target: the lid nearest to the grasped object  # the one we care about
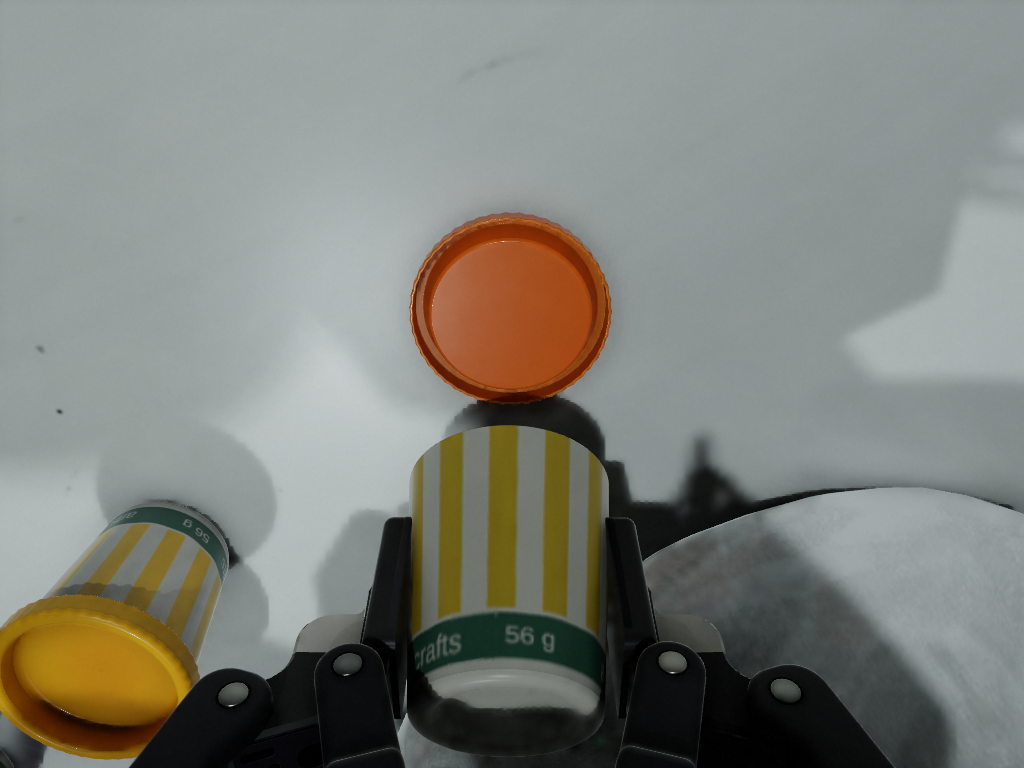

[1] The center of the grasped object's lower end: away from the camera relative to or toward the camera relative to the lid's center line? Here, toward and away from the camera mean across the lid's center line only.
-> Away
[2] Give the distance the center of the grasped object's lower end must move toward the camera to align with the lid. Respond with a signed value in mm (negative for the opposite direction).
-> 28.3
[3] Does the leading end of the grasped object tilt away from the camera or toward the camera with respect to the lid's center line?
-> Toward
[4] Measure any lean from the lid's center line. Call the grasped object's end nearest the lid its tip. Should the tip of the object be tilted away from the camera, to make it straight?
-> Yes
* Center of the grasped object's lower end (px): (509, 489)
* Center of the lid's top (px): (510, 318)
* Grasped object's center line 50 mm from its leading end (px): (505, 700)
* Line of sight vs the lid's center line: 23 deg
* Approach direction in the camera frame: [0.00, -0.46, 0.89]
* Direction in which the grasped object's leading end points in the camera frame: [0.01, -0.72, 0.69]
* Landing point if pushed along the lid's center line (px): (509, 415)
